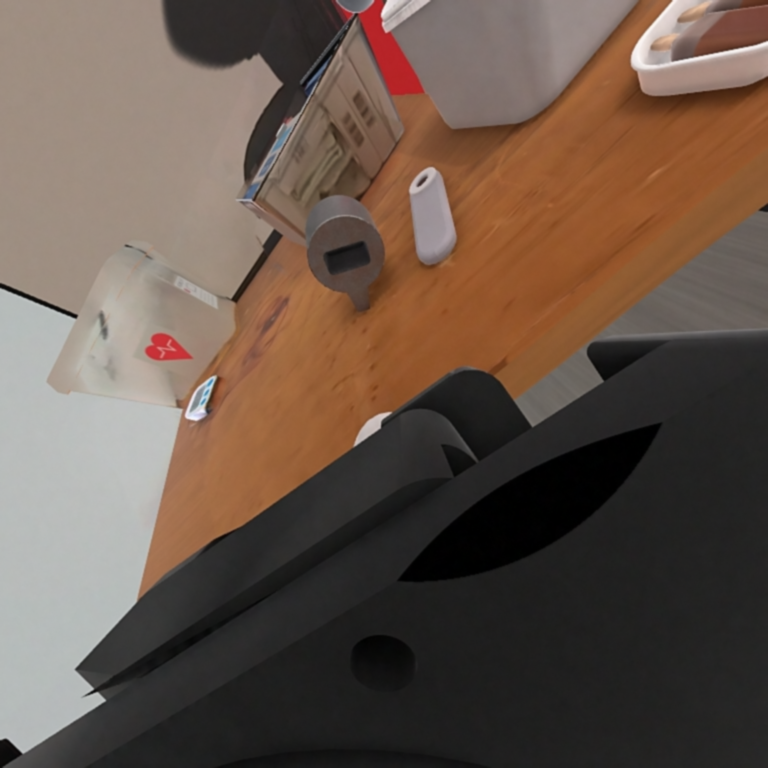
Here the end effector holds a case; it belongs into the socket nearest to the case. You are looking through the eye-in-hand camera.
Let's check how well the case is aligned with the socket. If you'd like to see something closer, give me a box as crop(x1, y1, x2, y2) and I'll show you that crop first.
crop(130, 180, 410, 460)
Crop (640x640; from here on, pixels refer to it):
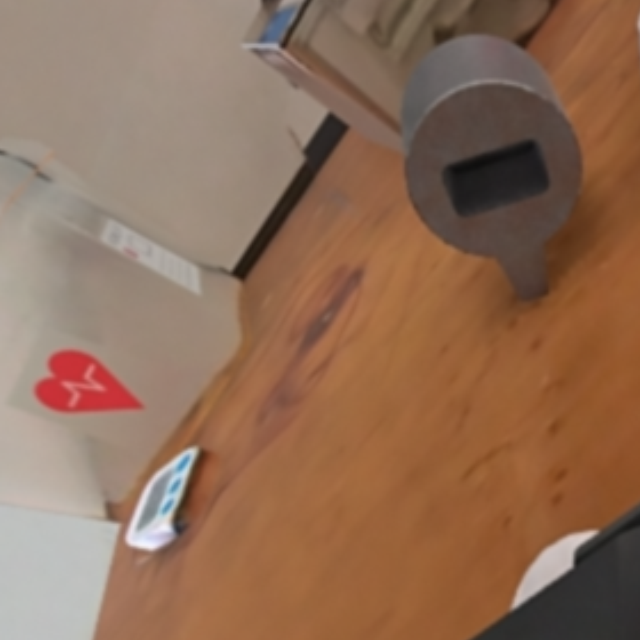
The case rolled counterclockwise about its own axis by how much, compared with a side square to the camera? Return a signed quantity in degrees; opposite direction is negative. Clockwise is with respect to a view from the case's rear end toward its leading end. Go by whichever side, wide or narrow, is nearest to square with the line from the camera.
-27
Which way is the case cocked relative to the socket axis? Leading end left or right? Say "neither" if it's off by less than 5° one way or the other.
Left
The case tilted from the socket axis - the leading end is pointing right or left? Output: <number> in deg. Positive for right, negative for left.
-16
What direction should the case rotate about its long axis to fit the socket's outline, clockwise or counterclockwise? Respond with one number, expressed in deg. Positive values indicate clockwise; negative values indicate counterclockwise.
-27
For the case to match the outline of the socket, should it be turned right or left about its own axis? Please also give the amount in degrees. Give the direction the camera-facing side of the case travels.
27° left
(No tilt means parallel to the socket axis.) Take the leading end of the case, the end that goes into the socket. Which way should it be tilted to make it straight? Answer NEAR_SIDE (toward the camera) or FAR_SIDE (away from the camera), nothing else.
FAR_SIDE
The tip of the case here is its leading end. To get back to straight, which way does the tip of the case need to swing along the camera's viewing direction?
Away from the camera
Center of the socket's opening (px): (497, 179)
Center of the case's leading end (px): (557, 548)
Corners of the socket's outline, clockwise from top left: (437, 168), (538, 135), (552, 190), (458, 220)
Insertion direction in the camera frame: [-0.21, -0.78, 0.59]
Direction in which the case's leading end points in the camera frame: [-0.49, -0.78, 0.38]
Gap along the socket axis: 155.7 mm
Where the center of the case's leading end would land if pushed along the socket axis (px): (477, 185)
